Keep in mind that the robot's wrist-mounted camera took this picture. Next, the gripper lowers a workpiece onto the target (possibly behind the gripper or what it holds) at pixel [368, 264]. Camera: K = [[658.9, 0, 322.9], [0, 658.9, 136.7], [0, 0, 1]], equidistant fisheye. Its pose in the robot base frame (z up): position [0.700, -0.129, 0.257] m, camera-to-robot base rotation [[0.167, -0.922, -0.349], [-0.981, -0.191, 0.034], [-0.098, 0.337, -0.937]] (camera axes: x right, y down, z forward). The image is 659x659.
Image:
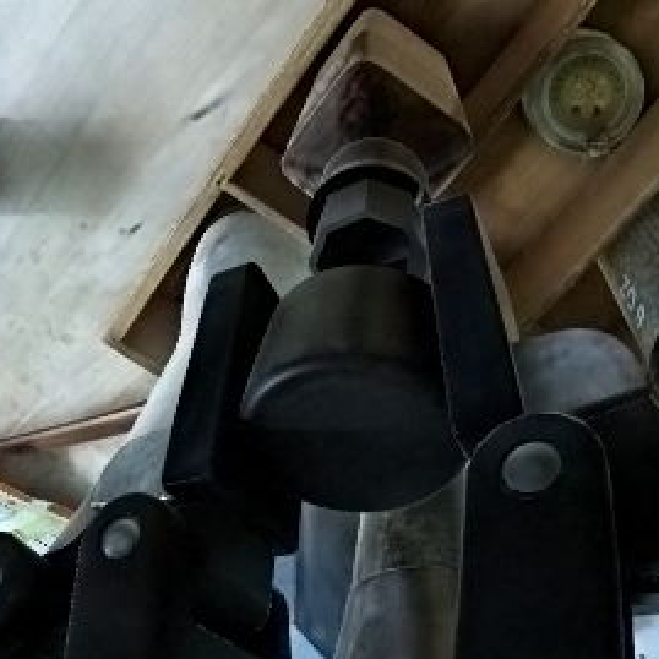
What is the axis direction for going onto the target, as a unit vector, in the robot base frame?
[0.00, 0.00, -1.00]
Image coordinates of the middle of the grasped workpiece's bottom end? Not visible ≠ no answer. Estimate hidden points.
[365, 347]
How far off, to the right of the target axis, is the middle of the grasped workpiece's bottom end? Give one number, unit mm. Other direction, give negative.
0.5
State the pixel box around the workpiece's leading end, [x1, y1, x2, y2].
[268, 264, 465, 417]
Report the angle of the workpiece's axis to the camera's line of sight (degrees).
39
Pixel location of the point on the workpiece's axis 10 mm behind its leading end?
[360, 398]
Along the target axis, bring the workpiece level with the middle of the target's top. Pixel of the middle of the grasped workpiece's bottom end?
[373, 236]
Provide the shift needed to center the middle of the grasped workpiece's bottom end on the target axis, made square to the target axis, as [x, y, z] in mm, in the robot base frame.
[-5.9, -0.4, 0.0]
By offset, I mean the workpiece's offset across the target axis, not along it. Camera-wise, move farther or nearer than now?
Farther
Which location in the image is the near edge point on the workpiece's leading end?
[371, 264]
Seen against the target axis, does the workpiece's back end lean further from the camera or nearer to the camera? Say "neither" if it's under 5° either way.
neither
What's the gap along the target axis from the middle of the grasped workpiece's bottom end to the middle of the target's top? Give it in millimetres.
32.2 mm
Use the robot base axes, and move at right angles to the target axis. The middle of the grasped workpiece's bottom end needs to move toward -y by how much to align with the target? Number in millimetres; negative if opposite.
0.4
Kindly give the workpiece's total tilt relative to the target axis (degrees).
1
